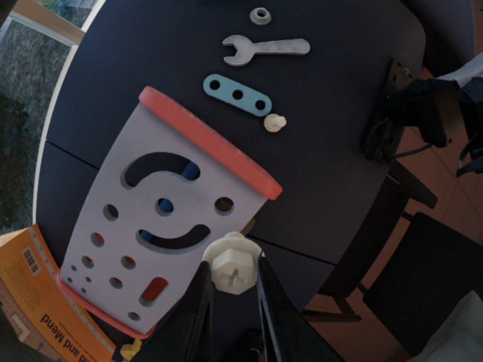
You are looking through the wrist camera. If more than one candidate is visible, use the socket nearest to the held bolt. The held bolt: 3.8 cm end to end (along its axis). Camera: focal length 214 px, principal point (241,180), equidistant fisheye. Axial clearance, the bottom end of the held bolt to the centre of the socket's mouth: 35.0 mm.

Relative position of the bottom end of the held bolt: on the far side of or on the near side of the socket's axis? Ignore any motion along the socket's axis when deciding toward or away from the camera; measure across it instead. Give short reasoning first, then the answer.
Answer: Leading end at (233,239), socket at (224,206)
Gap along the axis ≈ 35.0 mm
Pushed straight in, it lands at (231,218)
Its miss has a component of 11.9 px to the far side
Scale that way ≈ 1.21 px/mm
Offset = 11.9 / 1.21 = 9.8 mm
=> far side
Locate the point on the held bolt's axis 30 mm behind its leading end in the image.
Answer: (233,269)
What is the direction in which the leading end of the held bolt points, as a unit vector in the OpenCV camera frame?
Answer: [-0.02, -0.25, 0.97]
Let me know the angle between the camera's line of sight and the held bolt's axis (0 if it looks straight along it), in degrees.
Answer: 30 deg
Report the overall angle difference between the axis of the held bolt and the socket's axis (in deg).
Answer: 4 deg
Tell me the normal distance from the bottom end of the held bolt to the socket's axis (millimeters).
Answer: 11.1 mm
